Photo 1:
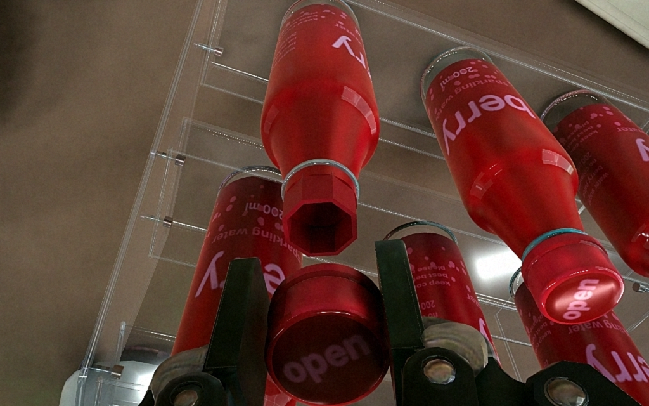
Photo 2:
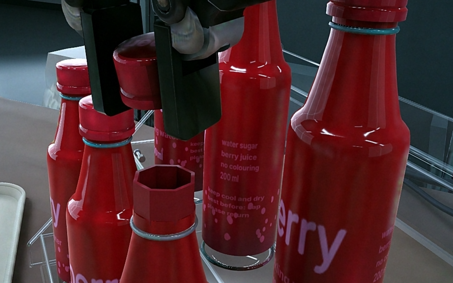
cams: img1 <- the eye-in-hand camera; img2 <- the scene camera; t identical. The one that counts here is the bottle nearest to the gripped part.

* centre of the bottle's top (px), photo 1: (320, 228)
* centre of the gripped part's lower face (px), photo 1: (327, 314)
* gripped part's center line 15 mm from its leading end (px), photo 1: (327, 354)
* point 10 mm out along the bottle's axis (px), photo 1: (320, 250)
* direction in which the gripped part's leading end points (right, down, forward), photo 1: [0.00, -0.38, 0.93]
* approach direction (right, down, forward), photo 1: [-0.01, -0.59, 0.81]
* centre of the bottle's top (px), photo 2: (164, 177)
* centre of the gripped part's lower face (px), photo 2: (162, 90)
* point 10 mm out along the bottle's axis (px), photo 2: (164, 152)
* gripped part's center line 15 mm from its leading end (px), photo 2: (154, 50)
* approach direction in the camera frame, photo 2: [-0.05, 0.93, 0.37]
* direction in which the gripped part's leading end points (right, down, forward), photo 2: [0.12, 0.84, 0.53]
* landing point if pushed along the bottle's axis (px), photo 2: (162, 175)
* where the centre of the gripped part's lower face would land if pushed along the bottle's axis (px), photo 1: (326, 229)

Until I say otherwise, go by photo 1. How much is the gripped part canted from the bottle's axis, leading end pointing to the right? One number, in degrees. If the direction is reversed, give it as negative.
0

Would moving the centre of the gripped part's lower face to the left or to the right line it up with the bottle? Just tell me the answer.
left

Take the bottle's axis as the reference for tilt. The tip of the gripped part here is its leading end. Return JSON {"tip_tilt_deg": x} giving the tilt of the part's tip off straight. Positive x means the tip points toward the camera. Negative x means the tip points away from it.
{"tip_tilt_deg": -14}

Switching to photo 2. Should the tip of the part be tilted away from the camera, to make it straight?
No
